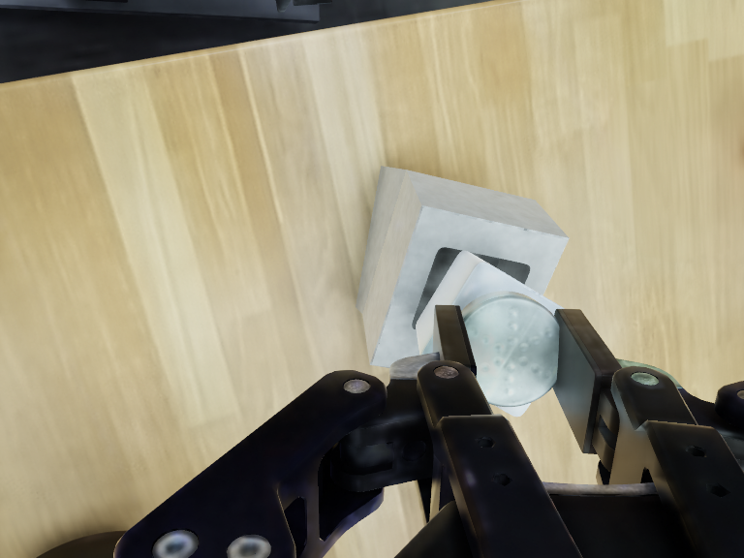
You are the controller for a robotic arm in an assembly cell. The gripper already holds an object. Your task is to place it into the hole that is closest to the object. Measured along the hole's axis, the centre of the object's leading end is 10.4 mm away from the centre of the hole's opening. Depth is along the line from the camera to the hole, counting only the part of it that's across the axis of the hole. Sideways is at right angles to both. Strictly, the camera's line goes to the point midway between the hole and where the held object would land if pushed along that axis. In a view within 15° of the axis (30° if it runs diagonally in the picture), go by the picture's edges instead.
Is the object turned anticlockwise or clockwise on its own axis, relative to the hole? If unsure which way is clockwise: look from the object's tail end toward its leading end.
clockwise
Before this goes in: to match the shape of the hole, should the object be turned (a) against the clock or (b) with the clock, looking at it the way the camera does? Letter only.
a
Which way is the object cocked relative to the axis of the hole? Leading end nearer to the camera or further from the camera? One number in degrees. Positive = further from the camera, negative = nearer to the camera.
24
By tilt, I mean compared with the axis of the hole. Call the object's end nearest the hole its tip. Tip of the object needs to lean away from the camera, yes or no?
No
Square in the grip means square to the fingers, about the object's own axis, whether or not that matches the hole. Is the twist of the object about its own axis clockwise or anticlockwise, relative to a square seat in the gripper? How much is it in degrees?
clockwise, 29°
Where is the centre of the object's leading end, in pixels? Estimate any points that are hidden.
(477, 311)
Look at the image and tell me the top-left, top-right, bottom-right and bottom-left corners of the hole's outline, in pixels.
(439, 245), (532, 265), (498, 345), (409, 329)
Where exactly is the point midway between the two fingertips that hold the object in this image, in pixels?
(504, 339)
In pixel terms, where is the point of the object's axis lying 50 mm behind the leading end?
(500, 340)
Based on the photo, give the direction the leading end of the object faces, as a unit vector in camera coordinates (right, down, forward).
[0.04, -0.11, 0.99]
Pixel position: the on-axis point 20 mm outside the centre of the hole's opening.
(482, 326)
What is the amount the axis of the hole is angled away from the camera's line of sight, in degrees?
34°
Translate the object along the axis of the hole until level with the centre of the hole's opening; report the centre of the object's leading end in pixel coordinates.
(471, 297)
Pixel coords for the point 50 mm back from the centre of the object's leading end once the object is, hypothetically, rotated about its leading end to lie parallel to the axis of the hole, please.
(517, 399)
